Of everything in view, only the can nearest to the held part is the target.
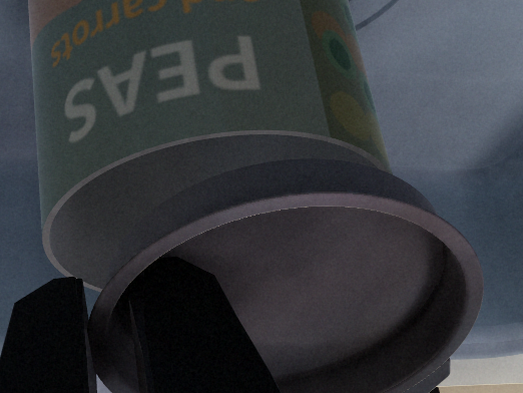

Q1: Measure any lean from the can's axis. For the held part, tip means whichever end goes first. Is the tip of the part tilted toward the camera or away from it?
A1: away
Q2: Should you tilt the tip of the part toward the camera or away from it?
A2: toward
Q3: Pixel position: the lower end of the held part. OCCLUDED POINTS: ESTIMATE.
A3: (277, 279)
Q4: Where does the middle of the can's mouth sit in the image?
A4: (221, 227)
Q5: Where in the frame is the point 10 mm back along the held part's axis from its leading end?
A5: (288, 327)
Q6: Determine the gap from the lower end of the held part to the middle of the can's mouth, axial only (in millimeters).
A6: 11.6
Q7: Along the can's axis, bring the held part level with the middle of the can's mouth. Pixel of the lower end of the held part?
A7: (267, 221)
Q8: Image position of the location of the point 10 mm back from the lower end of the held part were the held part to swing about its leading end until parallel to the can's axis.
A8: (287, 333)
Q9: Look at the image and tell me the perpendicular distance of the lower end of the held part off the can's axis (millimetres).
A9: 8.2
